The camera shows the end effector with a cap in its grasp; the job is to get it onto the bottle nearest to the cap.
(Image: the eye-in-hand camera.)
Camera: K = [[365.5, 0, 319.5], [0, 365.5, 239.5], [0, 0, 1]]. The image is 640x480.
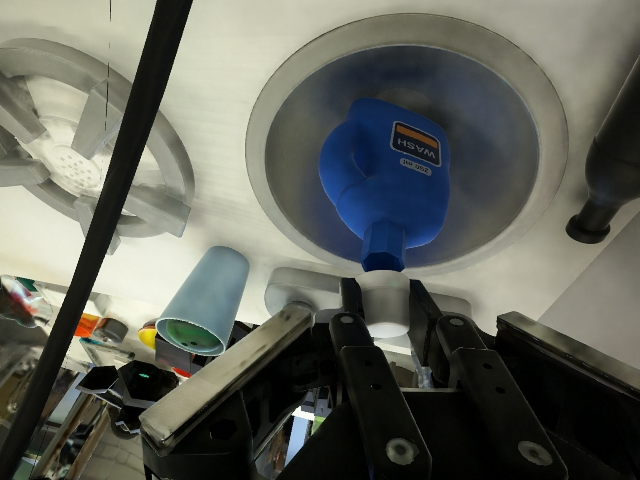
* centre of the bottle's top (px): (381, 264)
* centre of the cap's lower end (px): (381, 281)
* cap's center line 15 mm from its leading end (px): (383, 313)
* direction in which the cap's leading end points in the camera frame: [0.03, -0.86, 0.51]
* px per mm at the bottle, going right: 2.3
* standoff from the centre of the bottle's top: 4 mm
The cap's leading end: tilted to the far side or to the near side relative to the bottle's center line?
near side
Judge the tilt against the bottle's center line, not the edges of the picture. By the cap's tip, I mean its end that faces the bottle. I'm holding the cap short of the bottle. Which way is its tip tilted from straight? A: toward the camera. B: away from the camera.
A
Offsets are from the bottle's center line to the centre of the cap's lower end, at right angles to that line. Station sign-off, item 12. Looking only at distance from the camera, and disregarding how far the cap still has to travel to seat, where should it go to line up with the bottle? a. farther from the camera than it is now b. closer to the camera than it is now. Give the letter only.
b
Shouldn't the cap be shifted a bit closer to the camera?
Yes
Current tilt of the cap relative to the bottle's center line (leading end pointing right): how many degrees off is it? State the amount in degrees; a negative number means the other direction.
-9
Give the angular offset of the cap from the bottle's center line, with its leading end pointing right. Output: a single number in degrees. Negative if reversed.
-9
